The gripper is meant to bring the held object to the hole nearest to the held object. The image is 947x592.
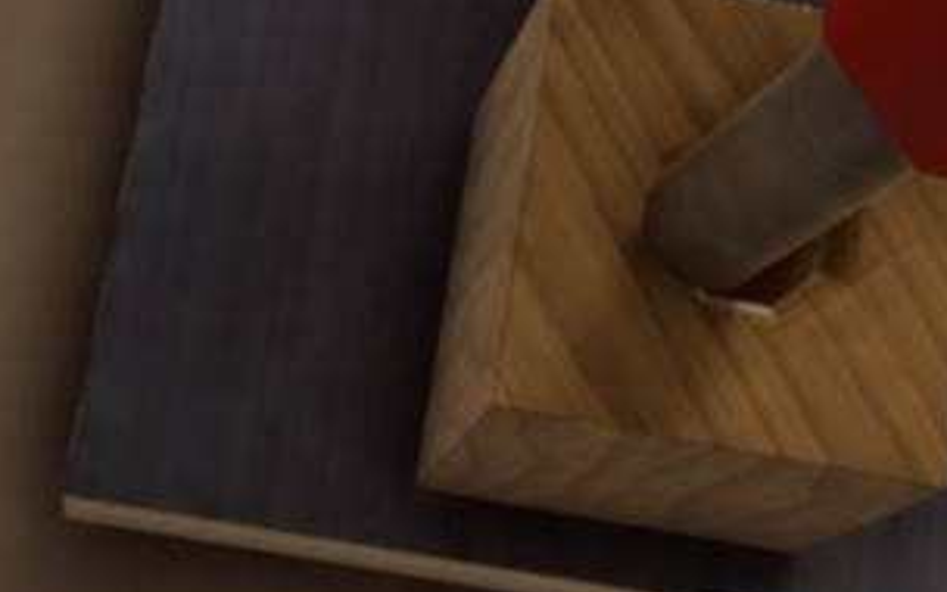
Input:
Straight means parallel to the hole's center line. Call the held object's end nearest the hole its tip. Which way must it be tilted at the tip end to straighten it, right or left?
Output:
right

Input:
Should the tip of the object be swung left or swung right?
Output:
It should be swung right.

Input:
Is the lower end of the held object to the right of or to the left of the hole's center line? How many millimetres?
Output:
left, 4 mm

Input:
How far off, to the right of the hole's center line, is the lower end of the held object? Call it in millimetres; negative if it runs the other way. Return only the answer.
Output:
-4

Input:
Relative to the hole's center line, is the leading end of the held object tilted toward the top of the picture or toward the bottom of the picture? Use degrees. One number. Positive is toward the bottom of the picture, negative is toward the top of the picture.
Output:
0

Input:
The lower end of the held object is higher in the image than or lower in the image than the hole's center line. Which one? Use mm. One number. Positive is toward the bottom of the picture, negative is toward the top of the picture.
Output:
+1

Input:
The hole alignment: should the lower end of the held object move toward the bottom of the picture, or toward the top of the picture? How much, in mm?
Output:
up, 1 mm
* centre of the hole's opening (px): (756, 219)
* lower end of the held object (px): (704, 226)
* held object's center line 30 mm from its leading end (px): (905, 79)
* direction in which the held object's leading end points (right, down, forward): [-0.33, 0.21, 0.92]
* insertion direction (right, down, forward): [-0.23, 0.21, 0.95]

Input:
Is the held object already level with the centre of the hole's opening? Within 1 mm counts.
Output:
yes
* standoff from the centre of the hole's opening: 1 mm
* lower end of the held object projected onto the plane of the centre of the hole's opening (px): (700, 230)
